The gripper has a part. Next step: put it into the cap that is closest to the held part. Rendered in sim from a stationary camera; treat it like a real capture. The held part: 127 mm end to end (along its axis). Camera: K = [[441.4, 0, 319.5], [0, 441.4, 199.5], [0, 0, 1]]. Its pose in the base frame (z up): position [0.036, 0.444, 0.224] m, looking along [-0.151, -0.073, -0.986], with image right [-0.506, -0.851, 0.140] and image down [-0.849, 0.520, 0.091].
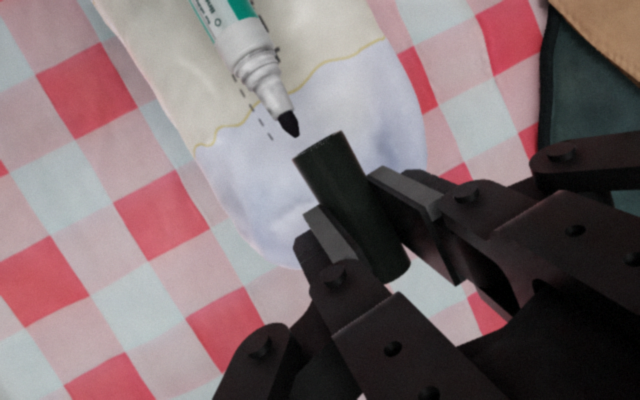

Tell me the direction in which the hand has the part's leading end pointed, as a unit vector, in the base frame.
[-0.99, 0.02, 0.16]
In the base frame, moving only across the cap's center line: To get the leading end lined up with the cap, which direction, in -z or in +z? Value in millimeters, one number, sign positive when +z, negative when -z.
9.6
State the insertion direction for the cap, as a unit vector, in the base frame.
[-1.00, 0.00, 0.00]
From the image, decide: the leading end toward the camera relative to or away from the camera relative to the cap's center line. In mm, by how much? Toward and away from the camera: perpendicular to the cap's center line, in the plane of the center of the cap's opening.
Hard to tell from this view: somewhere between 12.0 mm toward and 17.0 mm away. A closer look or another angle would help.
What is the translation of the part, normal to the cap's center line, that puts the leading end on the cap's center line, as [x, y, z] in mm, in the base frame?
[0.0, -2.4, 9.6]
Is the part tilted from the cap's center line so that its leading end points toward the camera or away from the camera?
toward
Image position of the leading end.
(297, 136)
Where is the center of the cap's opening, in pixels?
(316, 144)
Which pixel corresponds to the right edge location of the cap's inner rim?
(335, 132)
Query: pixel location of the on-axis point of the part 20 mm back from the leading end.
(263, 79)
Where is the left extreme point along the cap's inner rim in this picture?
(296, 156)
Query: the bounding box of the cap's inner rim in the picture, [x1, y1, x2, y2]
[296, 132, 335, 156]
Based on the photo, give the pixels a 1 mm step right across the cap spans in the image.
3.6
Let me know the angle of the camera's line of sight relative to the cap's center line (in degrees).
88 degrees
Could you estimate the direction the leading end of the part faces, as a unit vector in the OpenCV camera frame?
[0.50, 0.86, -0.01]
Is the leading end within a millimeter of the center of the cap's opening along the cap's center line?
no
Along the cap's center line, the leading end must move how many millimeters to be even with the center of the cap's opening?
4.4 mm
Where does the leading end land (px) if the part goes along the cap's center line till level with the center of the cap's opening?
(304, 149)
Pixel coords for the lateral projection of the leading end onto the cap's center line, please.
(307, 130)
